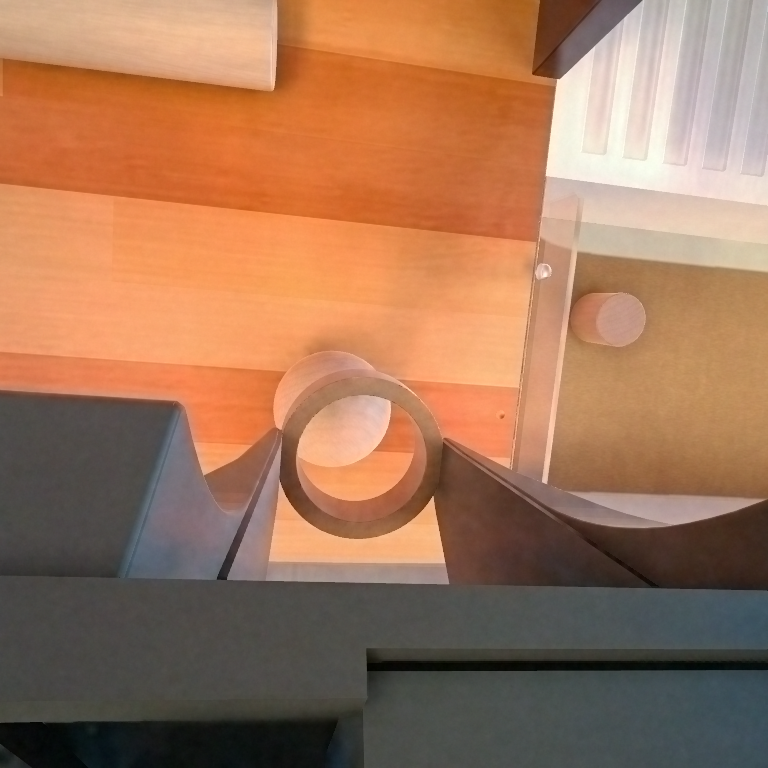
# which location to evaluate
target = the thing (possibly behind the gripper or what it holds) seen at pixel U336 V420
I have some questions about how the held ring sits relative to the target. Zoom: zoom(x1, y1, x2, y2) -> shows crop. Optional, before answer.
zoom(260, 340, 500, 580)
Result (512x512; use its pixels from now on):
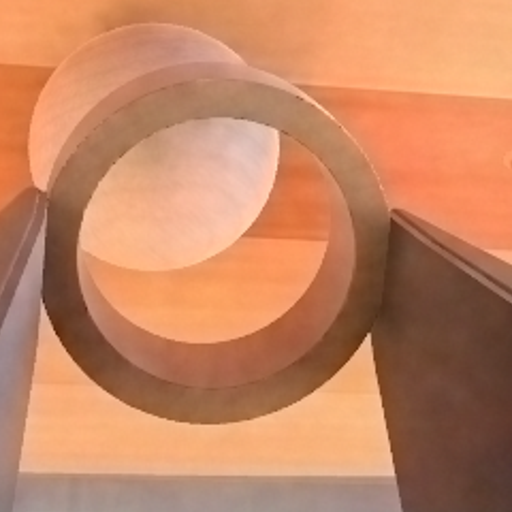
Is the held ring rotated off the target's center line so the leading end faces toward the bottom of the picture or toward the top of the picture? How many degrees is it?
up, 0.2 degrees
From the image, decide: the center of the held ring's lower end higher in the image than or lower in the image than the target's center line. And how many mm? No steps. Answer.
lower, 0.4 mm
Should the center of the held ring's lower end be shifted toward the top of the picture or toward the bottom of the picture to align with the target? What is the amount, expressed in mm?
up, 0.4 mm
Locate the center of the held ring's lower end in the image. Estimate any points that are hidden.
[206, 221]
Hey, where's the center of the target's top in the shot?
[162, 171]
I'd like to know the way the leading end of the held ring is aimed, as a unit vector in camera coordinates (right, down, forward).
[-0.13, -0.15, 0.98]
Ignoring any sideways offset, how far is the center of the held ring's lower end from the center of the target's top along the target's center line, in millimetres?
Can't tell exactly when looking along the axis: about 24 to 44 mm. A look from the side would help.
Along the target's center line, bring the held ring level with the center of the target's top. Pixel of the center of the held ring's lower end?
[187, 173]
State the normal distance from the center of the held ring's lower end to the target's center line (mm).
3.8 mm
